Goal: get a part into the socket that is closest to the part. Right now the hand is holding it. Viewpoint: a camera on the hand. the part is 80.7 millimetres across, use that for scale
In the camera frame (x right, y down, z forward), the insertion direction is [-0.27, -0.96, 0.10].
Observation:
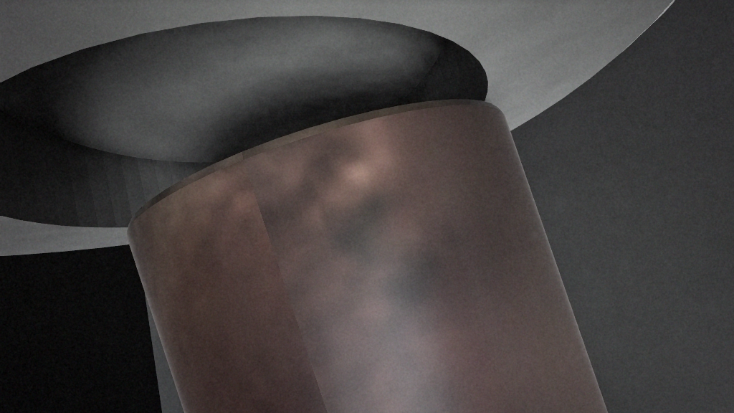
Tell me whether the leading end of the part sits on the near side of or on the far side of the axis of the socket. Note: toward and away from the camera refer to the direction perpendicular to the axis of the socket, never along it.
far side
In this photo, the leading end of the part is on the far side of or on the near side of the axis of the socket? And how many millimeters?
far side, 10.7 mm
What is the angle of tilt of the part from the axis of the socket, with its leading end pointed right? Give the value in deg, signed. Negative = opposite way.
-3.2
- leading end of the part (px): [332, 188]
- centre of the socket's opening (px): [283, 173]
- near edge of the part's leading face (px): [337, 114]
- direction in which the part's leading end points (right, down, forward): [-0.33, -0.94, 0.10]
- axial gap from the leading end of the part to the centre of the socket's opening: 3.7 mm
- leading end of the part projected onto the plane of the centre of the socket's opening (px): [329, 174]
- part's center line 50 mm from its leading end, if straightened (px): [390, 395]
